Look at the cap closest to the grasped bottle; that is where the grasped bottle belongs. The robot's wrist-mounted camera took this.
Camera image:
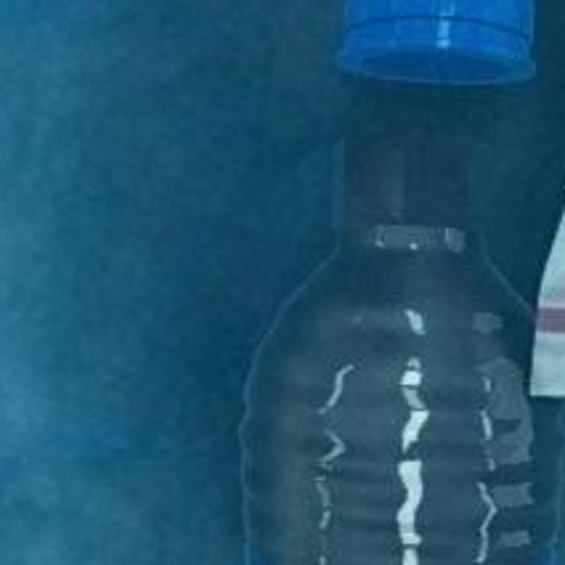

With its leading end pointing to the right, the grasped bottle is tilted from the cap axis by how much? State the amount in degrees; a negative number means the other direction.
-1
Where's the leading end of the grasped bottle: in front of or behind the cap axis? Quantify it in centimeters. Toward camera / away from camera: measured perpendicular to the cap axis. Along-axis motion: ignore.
Unclear from this view: probably between 1.3 cm in front and 0.3 cm in front. I'd look again from closer, or from another side.
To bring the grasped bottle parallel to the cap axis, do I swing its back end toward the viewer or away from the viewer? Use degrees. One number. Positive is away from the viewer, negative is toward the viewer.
7
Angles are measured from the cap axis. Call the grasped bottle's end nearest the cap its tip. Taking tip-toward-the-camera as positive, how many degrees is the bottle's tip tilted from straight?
-7 degrees
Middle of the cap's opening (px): x=435, y=67
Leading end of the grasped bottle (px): x=414, y=146
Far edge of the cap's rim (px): x=434, y=79
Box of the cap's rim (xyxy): [360, 51, 511, 80]
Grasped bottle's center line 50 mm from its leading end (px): x=403, y=438
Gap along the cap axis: 1.5 cm
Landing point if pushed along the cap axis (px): x=419, y=61
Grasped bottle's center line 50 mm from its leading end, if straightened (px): x=401, y=430
